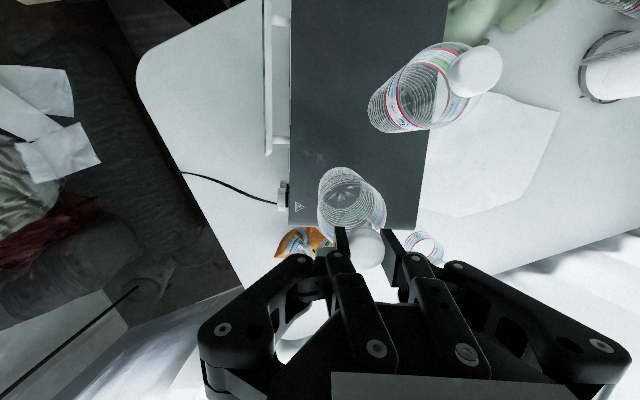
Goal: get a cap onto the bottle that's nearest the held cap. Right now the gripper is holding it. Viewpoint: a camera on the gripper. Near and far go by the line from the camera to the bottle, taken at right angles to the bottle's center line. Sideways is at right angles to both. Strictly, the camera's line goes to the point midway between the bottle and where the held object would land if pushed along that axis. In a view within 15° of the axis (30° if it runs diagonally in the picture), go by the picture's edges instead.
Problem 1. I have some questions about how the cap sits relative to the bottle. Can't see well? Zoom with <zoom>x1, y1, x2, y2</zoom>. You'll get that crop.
<zoom>310, 190, 410, 290</zoom>
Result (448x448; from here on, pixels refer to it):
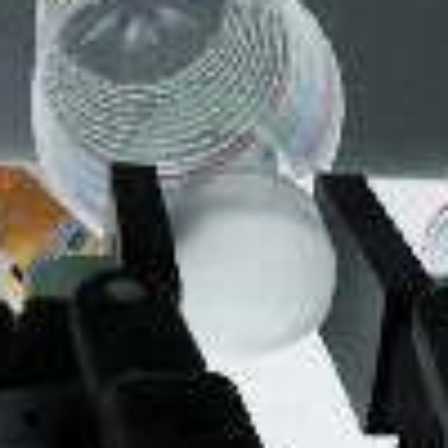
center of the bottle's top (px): (212, 174)
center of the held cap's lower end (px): (234, 243)
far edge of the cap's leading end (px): (261, 311)
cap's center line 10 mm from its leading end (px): (245, 283)
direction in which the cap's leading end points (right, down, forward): [0.01, -0.40, 0.92]
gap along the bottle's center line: 20.4 mm
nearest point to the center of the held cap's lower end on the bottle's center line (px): (231, 222)
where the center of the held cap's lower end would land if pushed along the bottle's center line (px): (215, 193)

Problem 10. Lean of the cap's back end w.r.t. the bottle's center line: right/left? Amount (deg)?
left, 3.5°

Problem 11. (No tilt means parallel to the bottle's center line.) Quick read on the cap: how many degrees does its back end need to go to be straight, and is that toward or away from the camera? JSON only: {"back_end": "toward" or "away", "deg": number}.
{"back_end": "toward", "deg": 9.1}

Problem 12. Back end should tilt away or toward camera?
toward

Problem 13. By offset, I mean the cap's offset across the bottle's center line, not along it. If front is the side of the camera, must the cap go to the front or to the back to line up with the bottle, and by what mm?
To the front, 3.5 mm.

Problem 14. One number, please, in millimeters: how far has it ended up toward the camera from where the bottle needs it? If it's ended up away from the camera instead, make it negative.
-3.5 mm
